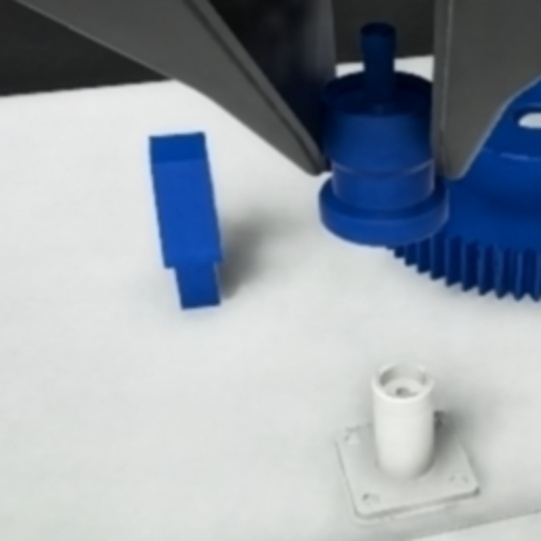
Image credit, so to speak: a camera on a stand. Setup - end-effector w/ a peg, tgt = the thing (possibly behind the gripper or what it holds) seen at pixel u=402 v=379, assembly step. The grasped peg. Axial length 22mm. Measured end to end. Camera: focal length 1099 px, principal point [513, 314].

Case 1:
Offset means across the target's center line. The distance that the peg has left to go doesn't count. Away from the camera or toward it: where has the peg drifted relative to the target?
Toward it

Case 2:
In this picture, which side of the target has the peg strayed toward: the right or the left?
It has strayed toward the left.

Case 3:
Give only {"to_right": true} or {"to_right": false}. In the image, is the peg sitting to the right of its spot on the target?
{"to_right": false}

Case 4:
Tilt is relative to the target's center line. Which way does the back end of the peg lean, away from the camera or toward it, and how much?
Away from the camera, 2 degrees.

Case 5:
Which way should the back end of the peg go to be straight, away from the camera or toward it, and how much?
Toward the camera, 2 degrees.
